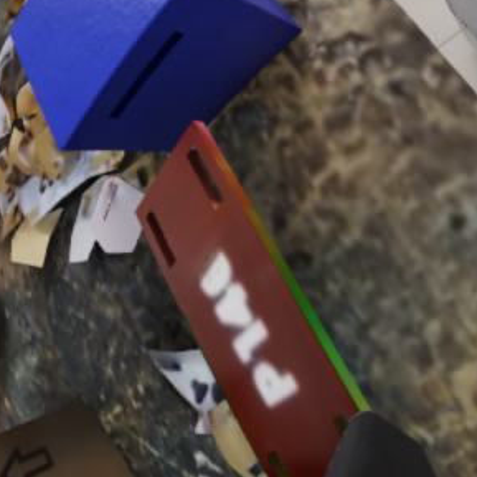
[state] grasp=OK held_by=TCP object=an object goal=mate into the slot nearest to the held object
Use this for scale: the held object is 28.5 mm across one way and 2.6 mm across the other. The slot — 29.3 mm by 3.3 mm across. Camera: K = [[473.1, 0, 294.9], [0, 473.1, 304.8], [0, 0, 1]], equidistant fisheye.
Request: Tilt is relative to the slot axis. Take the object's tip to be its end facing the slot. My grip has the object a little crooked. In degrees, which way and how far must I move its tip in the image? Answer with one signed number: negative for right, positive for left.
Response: 3°
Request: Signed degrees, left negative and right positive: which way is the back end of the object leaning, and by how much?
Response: -3°
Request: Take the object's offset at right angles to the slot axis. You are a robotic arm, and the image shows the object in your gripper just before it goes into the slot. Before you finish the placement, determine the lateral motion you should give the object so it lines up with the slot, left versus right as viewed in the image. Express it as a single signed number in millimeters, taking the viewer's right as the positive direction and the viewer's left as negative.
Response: +6.4 mm
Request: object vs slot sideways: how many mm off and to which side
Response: 6.4 mm, left
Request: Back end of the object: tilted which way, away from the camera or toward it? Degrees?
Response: Toward the camera, 9°
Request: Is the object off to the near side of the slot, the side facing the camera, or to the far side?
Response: near
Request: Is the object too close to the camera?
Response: Yes.
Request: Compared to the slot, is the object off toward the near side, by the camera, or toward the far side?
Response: Toward the near side, 2.0 mm.
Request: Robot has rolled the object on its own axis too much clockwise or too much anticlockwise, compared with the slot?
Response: anticlockwise
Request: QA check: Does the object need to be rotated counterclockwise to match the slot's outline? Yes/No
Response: No
